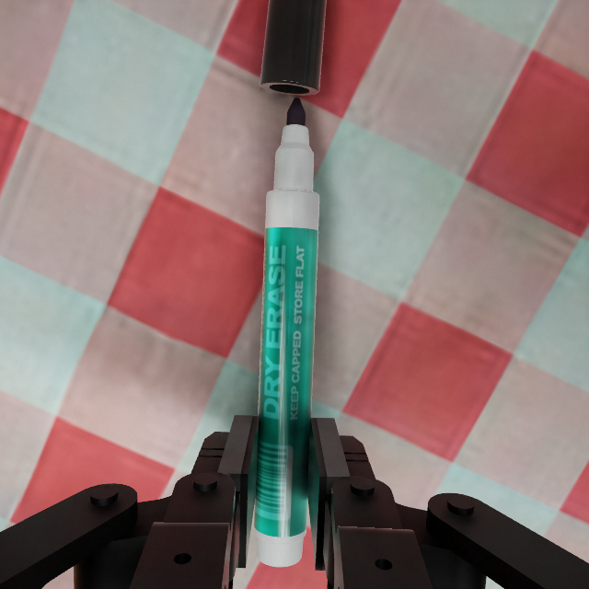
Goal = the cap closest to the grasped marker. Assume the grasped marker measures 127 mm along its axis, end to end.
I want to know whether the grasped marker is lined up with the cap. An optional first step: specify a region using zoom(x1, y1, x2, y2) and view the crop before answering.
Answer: zoom(250, 40, 380, 170)
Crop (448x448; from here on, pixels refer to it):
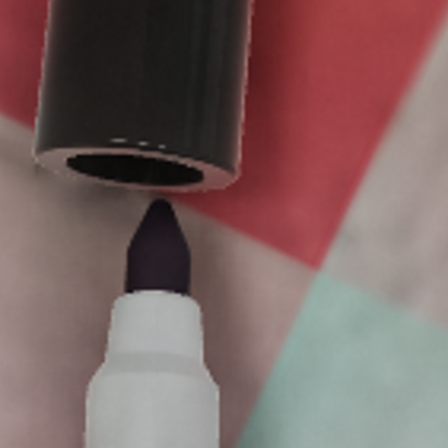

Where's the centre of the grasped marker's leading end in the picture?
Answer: [160, 201]

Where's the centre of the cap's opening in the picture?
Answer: [135, 169]

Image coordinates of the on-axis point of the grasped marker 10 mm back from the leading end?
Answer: [155, 326]

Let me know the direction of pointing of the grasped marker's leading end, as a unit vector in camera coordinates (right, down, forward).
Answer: [0.04, -1.00, -0.02]

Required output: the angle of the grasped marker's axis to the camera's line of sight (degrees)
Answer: 71

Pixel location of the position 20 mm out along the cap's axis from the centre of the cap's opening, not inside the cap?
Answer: [110, 425]

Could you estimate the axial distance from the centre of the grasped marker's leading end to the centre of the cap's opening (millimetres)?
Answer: 2

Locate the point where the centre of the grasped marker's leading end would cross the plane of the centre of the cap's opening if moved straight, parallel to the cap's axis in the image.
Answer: [163, 173]

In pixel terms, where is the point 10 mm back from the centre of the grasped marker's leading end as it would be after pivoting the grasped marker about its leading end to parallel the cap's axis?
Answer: [148, 329]

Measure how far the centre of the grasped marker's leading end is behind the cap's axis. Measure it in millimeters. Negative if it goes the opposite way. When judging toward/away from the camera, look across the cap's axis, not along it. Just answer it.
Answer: 0

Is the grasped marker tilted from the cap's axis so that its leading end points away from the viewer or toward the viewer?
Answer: Away

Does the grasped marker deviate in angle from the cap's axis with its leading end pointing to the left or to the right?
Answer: Left

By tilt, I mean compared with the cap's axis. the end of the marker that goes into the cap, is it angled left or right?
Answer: left

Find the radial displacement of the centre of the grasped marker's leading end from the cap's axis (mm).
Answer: 2
